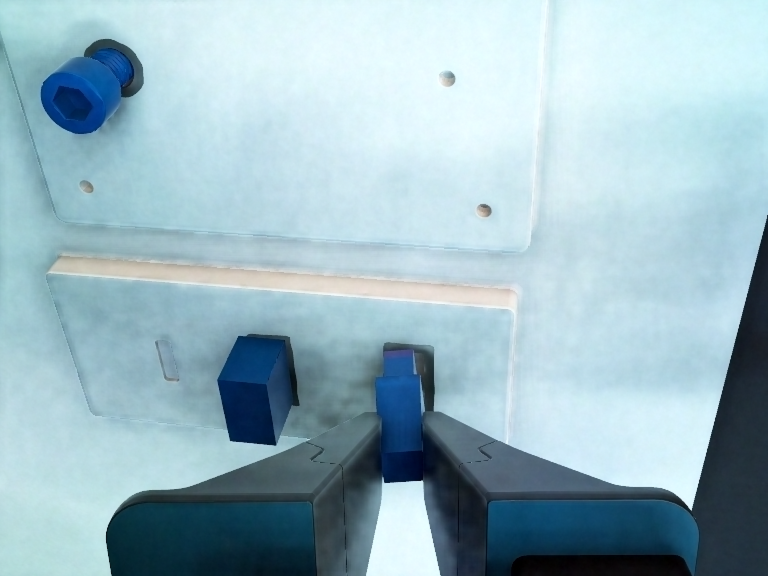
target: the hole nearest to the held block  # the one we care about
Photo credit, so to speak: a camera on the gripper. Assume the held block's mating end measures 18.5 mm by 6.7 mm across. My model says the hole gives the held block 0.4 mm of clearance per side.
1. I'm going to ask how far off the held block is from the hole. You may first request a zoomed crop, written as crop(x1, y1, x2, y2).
crop(290, 280, 540, 530)
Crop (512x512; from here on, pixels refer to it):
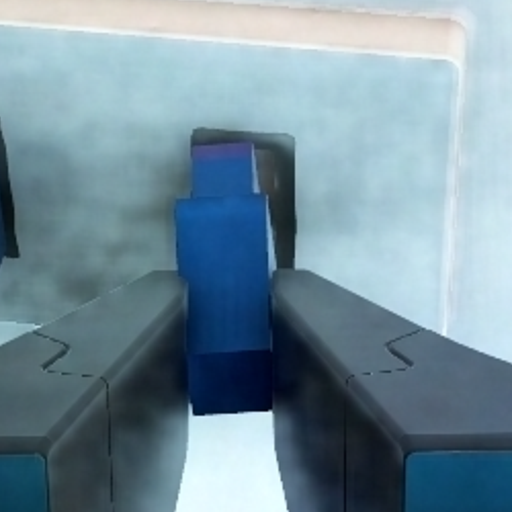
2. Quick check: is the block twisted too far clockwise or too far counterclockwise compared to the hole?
counterclockwise
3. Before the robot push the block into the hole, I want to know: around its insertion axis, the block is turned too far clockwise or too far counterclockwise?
Too far counterclockwise
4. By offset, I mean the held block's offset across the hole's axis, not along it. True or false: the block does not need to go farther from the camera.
False
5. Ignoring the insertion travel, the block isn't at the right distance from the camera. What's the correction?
Move it farther from the camera.
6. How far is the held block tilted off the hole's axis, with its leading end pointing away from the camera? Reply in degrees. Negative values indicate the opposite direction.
-0.4
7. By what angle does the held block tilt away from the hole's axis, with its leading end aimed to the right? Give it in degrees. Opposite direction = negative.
-9.5
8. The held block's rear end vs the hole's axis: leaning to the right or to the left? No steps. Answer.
right
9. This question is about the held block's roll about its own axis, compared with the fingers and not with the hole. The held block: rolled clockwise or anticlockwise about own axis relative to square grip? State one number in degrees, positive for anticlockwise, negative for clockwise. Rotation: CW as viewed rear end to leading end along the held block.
5.6
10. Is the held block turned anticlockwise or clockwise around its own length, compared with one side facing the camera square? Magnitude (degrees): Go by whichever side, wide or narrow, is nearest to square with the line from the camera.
anticlockwise, 6.3 degrees
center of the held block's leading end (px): [231, 203]
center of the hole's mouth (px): [245, 208]
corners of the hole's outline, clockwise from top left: [212, 145], [274, 150], [276, 269], [217, 263]
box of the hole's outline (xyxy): [212, 145, 276, 269]
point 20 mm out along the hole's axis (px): [217, 328]
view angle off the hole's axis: 43.6 degrees
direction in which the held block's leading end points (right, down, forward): [0.02, -0.63, 0.78]
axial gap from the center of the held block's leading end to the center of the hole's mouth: 10.2 mm
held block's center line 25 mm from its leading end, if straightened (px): [192, 367]
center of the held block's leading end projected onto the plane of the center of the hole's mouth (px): [245, 145]
